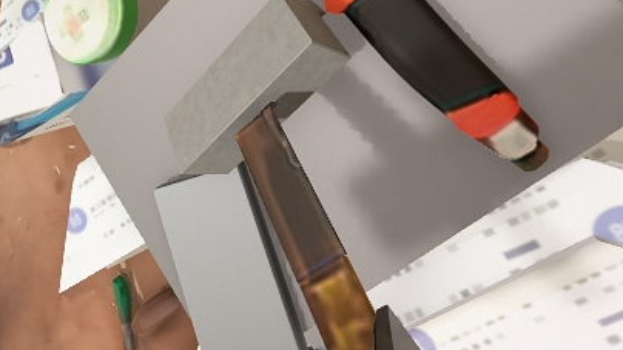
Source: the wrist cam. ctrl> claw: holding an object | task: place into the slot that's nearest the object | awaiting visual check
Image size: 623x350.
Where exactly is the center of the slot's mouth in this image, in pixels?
(257, 119)

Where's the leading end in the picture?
(252, 120)

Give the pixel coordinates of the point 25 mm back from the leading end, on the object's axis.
(276, 172)

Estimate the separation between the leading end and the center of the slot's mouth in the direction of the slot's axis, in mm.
6.9

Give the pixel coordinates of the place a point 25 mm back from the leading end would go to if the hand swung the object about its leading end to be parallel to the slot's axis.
(275, 170)

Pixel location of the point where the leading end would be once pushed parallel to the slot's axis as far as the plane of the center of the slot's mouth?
(246, 108)

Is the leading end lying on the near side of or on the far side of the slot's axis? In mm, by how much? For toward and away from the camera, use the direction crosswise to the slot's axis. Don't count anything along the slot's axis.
14.3 mm to the near side

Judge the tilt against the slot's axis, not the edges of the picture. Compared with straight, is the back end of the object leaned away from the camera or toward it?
Away from the camera

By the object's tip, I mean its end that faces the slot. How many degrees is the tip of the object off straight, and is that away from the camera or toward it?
6°, toward the camera
